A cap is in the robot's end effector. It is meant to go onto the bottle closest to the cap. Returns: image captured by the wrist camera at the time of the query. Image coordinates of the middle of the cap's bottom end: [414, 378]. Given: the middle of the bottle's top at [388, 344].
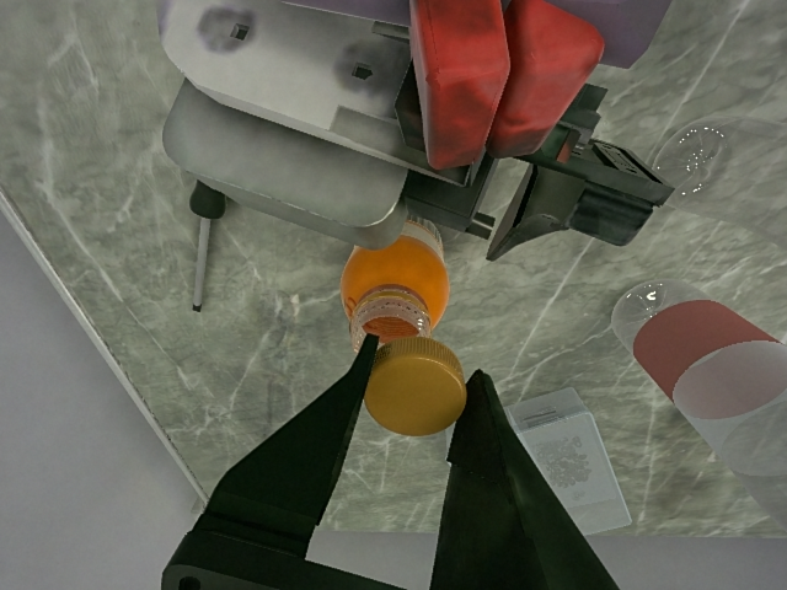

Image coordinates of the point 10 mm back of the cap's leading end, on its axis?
[414, 394]
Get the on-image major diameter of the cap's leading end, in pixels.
97 px
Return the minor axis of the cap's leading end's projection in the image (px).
79 px
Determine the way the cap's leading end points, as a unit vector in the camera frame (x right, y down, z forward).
[0.07, -0.40, 0.91]
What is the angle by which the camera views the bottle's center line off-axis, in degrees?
39 degrees
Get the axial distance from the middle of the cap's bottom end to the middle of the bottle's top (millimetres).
18.2 mm
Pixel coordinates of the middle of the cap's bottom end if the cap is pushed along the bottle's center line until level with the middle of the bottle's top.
[414, 349]
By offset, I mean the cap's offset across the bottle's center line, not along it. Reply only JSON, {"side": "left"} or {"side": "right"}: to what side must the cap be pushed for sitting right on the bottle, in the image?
{"side": "left"}
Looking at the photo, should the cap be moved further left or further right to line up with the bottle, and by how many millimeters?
Further left, 11.9 mm
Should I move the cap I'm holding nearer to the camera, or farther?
I should move it nearer.
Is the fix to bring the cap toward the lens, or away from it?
Toward the lens, 2.1 mm.
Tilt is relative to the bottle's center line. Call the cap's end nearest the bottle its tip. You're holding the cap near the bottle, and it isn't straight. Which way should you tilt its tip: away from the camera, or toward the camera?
toward
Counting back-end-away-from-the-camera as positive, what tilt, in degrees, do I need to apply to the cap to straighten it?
7 degrees
